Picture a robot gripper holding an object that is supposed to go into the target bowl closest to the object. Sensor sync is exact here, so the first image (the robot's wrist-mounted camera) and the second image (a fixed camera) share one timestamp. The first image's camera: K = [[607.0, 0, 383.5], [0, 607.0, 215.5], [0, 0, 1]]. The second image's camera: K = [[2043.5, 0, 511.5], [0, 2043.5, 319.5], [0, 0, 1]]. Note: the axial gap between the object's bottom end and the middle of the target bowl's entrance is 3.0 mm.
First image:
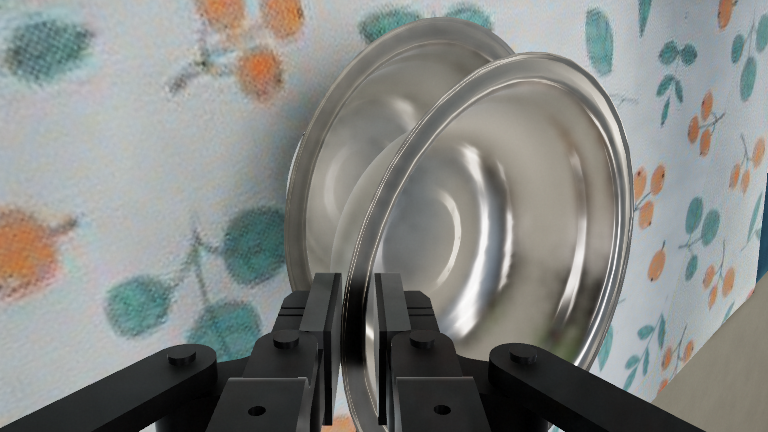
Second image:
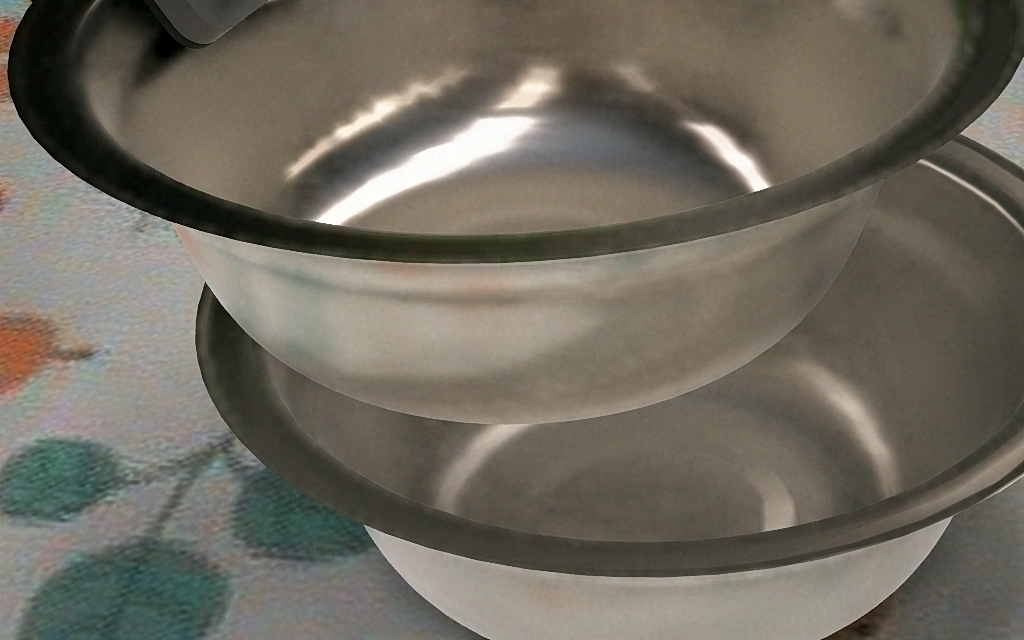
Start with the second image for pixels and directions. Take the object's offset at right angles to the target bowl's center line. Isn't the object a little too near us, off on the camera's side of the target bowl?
Yes

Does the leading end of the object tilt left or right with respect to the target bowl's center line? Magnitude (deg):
0 degrees

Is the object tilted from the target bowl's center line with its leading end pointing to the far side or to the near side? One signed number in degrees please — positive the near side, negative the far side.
0
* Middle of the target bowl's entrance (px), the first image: [440, 206]
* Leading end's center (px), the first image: [417, 244]
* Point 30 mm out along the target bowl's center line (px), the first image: [504, 224]
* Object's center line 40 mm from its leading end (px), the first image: [506, 276]
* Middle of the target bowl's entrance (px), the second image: [650, 282]
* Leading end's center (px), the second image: [529, 284]
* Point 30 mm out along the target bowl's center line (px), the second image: [646, 100]
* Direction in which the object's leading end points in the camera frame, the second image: [0.05, 0.84, 0.55]
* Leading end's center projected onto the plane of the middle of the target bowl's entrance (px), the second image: [530, 301]
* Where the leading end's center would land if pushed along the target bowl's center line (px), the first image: [411, 242]
